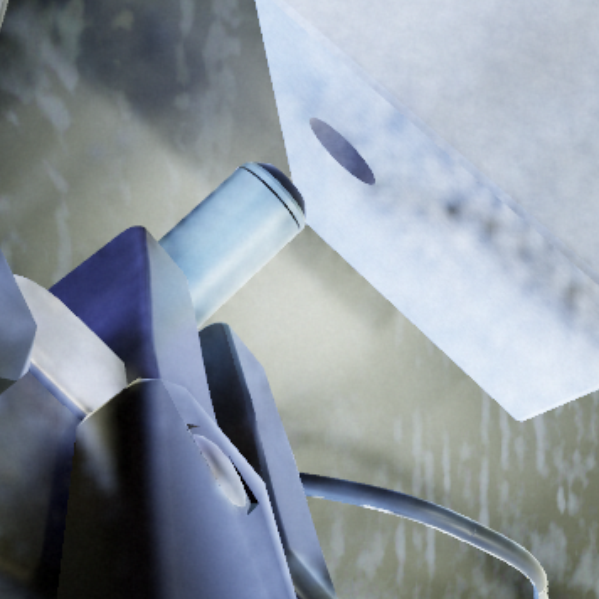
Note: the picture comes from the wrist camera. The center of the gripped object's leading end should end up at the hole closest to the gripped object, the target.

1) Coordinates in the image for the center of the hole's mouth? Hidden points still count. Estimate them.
(341, 151)
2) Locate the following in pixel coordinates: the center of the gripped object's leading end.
(287, 182)
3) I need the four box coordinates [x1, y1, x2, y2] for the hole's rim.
[309, 117, 375, 184]
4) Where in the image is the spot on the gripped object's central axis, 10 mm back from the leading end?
(218, 247)
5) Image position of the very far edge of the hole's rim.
(334, 158)
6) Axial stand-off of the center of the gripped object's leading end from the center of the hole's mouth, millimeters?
7.5 mm
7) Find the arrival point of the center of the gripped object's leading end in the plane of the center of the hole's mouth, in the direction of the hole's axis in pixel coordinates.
(337, 133)
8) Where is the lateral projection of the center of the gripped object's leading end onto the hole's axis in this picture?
(294, 198)
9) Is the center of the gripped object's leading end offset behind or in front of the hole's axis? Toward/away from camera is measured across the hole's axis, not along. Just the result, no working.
In front
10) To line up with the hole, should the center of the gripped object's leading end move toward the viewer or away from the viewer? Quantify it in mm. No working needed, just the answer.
Away, 4.3 mm
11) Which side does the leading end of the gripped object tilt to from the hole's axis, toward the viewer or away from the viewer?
Away
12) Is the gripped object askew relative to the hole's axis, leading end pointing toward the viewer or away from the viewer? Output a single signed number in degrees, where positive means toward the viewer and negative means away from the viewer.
-3
